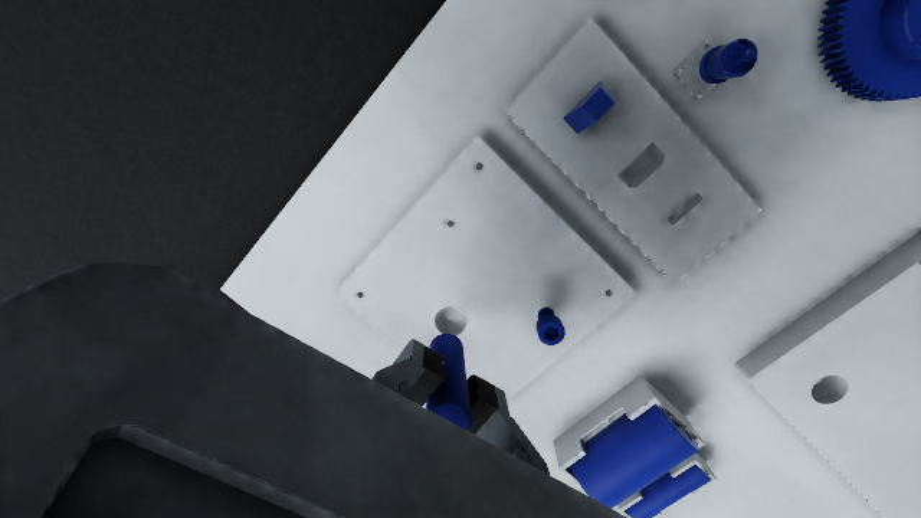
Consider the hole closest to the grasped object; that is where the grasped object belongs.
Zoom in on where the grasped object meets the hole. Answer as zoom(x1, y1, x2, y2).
zoom(350, 280, 510, 440)
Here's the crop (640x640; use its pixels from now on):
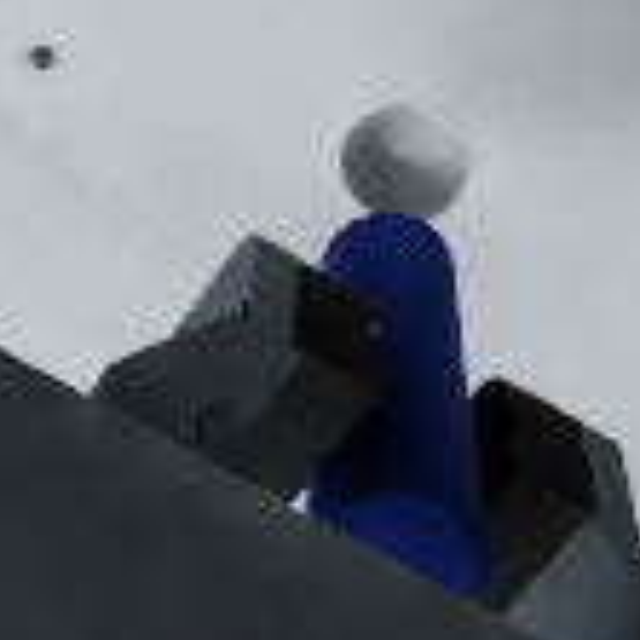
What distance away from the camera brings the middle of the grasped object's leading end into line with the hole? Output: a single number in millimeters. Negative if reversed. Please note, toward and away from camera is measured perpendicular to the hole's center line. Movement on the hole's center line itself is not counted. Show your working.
Leading end at (386, 271), hole at (404, 164)
Gap along the axis ≈ 25.5 mm
Pushed straight in, it lands at (406, 171)
Its miss has a component of 6.3 px away from the camera
Scale that way ≈ 6.87 px/mm
Offset = 6.3 / 6.87 = 0.9 mm
Answer: -0.9
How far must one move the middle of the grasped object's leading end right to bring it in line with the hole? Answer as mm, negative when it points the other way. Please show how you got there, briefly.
Leading end at (386, 271), hole at (404, 164)
Gap along the axis ≈ 25.5 mm
Pushed straight in, it lands at (406, 171)
Its miss has a component of 3.5 px right
Scale that way ≈ 7.6 px/mm
Offset = 3.5 / 7.6 = 0.5 mm
Answer: -0.5
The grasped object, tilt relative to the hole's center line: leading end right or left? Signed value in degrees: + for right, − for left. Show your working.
Leading end at (386, 271)
30 mm back along its center line: (391, 431)
If it were straight, that would be at (355, 429)
The difference has a component of 35.1 px right
At about 10.26 px/mm, that's 35.1 / 10.26 = 3.4 mm
Its rear end leans asin(3.4 / 30) = 7° that way, so its leading end points left
Answer: -7
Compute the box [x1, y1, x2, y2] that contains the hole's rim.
[340, 106, 467, 222]
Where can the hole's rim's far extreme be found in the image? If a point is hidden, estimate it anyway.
(393, 220)
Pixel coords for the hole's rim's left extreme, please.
(341, 152)
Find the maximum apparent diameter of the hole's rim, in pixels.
127 px
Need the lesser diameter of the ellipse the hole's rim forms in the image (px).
113 px
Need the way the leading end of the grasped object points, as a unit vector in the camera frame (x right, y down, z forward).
[-0.05, -0.30, 0.95]
